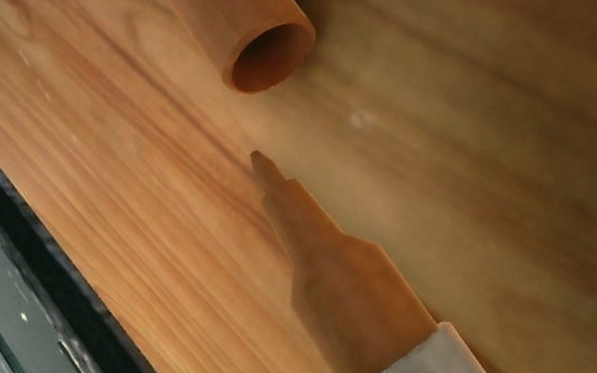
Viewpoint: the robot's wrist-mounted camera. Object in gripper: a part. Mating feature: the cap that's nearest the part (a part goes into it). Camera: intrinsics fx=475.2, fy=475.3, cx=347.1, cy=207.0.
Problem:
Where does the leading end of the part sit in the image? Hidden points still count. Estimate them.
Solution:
(254, 153)

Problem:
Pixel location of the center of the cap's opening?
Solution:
(272, 59)

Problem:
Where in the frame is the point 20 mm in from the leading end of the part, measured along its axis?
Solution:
(366, 321)

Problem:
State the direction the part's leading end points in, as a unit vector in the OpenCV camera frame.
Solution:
[-0.56, -0.80, 0.23]

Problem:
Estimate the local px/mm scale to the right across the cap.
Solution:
8.5

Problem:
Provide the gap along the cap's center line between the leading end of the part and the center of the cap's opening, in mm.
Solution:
10.8 mm

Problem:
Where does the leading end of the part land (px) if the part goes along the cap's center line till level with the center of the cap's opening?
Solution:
(200, 74)

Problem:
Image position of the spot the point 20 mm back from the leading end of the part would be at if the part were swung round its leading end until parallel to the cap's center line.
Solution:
(367, 320)

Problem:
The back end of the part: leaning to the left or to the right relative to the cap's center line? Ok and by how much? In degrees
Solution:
0°

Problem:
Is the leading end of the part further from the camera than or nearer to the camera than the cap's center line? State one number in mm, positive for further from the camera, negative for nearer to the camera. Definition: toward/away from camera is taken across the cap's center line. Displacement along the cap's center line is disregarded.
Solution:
-5.6
